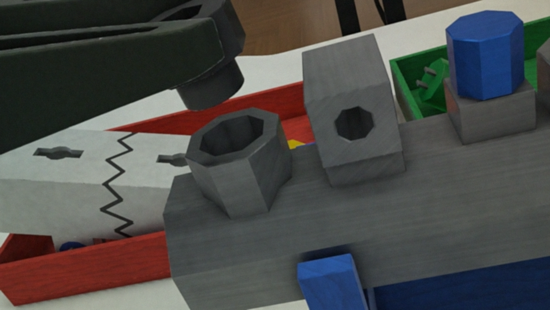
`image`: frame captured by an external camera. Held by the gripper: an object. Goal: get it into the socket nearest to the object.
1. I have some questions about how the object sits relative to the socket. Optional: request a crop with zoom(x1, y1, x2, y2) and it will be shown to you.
zoom(110, 20, 320, 230)
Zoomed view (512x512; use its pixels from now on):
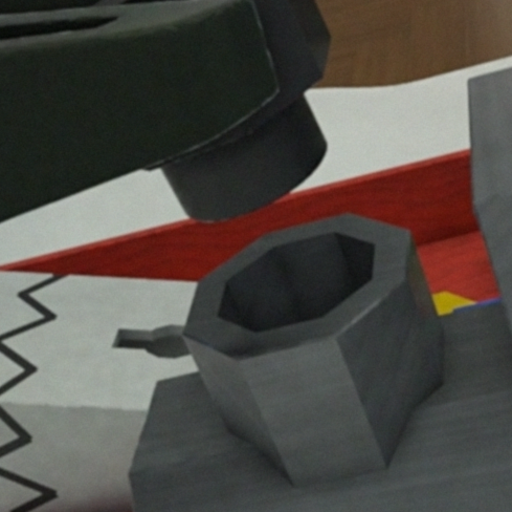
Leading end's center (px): (256, 177)
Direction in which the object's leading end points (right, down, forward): [0.37, 0.78, 0.51]
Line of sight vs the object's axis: 68.3°
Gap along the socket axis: 13.5 mm
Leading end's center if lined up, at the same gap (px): (255, 175)
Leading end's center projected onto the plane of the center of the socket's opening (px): (298, 282)
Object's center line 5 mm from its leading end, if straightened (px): (239, 135)

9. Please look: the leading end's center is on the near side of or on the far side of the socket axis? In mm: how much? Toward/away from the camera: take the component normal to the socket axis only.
0.5 mm to the near side

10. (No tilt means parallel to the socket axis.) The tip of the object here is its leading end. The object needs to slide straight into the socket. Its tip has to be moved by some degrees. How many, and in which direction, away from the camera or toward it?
2.0 degrees, away from the camera.

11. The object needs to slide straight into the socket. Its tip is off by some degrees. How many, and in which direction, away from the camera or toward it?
2.0 degrees, toward the camera.
